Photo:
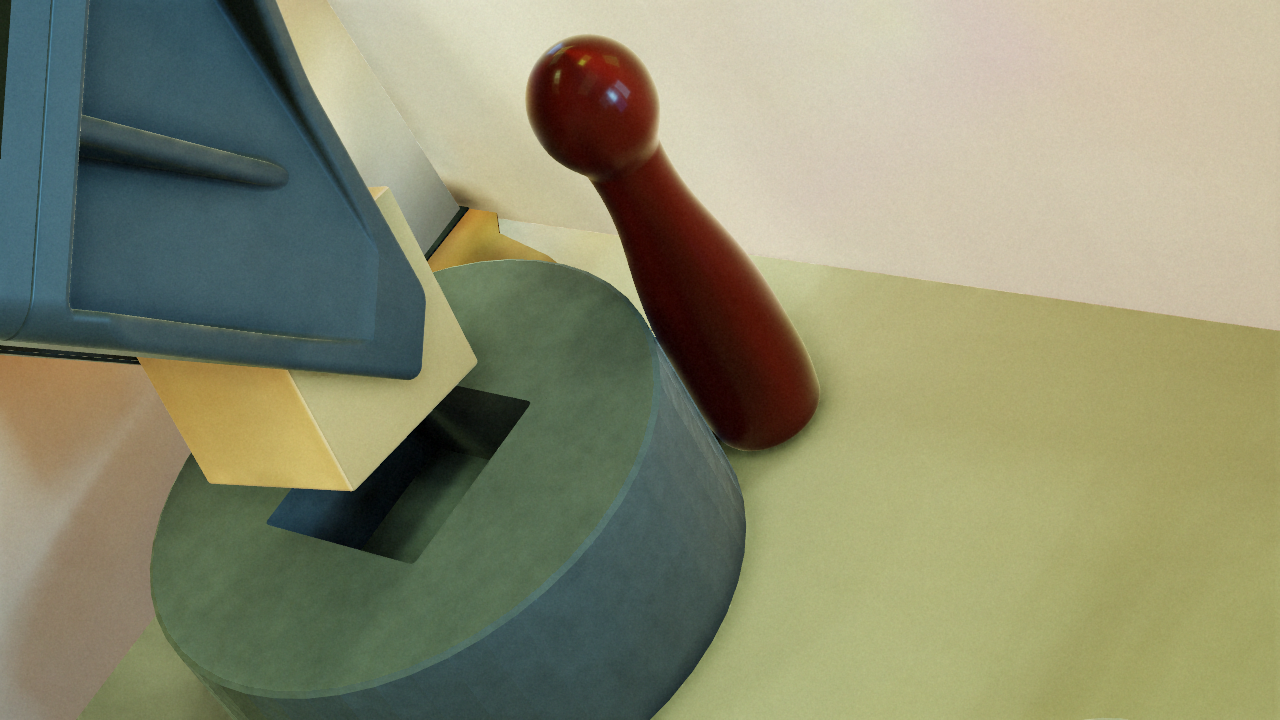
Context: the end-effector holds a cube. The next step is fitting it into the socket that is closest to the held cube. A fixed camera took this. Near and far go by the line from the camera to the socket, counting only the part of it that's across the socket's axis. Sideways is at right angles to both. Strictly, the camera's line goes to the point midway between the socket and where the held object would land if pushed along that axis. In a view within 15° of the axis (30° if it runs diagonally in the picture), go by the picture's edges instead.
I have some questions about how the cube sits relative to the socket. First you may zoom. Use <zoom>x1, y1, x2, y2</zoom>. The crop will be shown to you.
<zoom>150, 200, 670, 720</zoom>
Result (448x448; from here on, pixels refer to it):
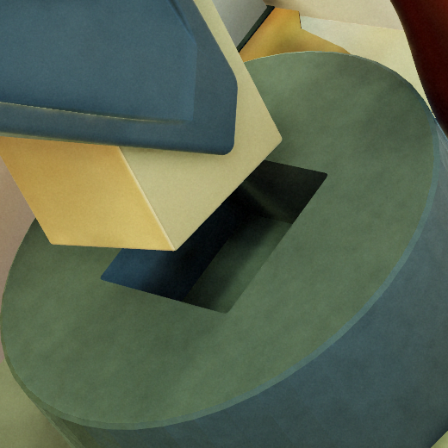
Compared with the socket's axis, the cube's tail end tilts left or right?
right
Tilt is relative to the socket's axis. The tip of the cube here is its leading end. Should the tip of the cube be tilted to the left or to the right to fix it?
The tip should be tilted to the right.
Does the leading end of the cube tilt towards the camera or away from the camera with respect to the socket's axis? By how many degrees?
towards, 11°
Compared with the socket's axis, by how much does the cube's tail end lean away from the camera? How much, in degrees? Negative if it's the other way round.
11
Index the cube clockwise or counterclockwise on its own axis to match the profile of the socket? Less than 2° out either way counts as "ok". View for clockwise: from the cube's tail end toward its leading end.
clockwise
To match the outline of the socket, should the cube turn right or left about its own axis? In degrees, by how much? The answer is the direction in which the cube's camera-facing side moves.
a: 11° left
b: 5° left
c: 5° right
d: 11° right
b
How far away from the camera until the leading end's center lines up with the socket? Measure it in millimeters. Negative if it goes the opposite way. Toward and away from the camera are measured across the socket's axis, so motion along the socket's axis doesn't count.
0
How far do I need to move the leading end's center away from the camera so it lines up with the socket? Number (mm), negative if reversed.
0
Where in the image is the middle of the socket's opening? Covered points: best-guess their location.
(213, 226)
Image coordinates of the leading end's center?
(167, 192)
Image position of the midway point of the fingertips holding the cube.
(158, 110)
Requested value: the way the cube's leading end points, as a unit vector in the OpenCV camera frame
[0.38, 0.81, 0.45]
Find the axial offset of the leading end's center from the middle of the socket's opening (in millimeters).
11 mm
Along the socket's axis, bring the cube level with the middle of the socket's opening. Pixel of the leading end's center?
(199, 237)
